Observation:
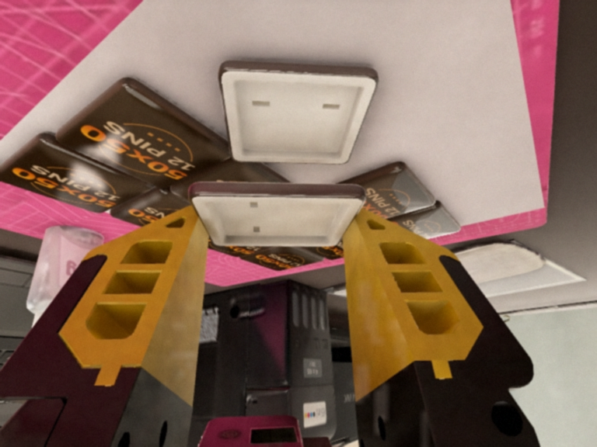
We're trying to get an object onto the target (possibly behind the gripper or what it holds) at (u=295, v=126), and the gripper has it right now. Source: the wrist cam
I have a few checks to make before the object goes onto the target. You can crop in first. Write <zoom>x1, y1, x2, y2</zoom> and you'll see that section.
<zoom>140, 40, 450, 350</zoom>
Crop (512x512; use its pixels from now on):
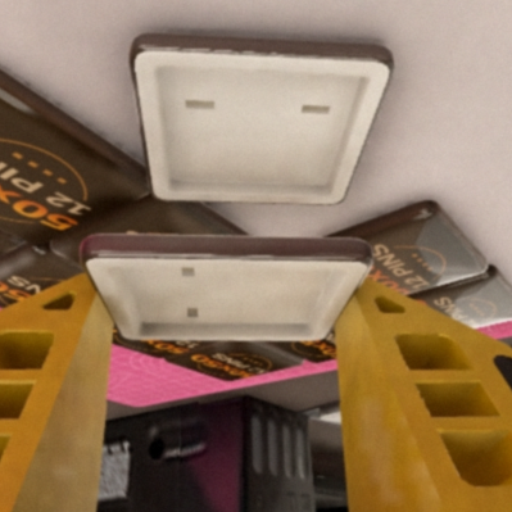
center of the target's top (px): [256, 142]
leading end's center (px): [226, 279]
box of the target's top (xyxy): [124, 45, 403, 208]
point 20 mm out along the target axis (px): [257, 220]
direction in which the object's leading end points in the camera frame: [-0.02, -0.94, 0.34]
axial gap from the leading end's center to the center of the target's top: 31 mm
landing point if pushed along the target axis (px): [226, 158]

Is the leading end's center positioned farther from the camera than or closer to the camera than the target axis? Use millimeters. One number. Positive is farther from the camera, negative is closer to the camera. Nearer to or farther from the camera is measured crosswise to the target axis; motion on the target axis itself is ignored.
+6

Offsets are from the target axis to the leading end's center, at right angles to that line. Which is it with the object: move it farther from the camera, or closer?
Move it closer to the camera, 6 mm.

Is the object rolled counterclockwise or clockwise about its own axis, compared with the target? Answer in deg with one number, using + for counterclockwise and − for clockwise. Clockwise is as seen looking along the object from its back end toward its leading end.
+1

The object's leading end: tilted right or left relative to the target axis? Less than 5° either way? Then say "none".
none

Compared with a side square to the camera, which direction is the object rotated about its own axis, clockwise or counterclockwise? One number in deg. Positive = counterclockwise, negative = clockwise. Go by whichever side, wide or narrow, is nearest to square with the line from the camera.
-1

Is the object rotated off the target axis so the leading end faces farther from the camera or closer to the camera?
closer

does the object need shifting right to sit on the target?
yes
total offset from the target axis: 9 mm
